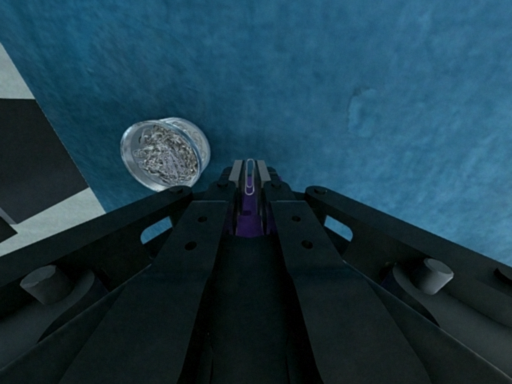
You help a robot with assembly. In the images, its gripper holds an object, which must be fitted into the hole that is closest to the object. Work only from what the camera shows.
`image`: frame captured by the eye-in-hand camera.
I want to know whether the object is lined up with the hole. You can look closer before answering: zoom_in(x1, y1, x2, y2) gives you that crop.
zoom_in(220, 130, 320, 230)
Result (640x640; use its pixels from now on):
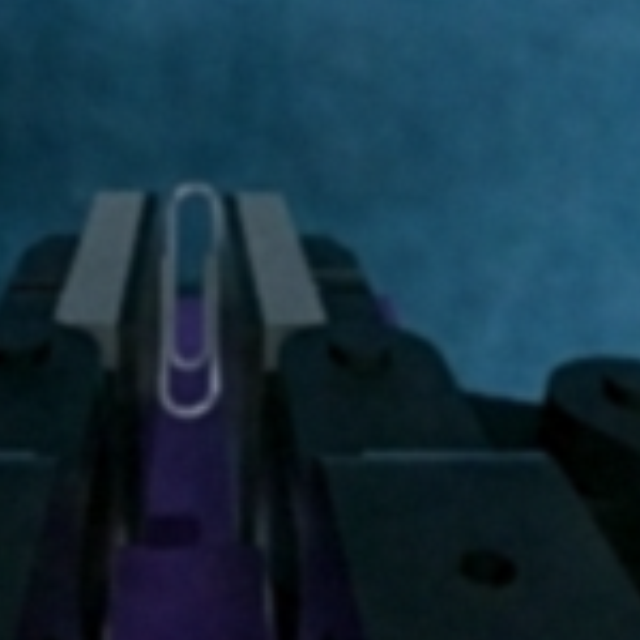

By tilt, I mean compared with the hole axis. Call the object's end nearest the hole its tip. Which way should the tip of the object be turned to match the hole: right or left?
Right

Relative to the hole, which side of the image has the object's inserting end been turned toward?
Left

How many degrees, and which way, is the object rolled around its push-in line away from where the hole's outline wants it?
15° counterclockwise.

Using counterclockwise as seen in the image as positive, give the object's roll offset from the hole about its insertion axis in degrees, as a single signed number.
15

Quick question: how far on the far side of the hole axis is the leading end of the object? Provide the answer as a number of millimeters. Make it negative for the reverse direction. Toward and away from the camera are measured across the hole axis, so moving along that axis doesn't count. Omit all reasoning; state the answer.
15

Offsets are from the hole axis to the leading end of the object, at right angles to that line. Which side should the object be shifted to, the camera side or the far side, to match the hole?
The camera side, 15 mm.

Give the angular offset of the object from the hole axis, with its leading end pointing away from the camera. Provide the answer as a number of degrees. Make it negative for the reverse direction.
-9
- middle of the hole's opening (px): [144, 531]
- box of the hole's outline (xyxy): [85, 513, 201, 550]
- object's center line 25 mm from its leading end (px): [189, 216]
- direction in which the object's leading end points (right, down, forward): [-0.02, 0.93, 0.36]
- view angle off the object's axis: 68°
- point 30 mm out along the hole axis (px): [132, 291]
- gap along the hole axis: 6 mm
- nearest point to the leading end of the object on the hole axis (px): [142, 486]
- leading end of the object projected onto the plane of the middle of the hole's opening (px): [190, 458]
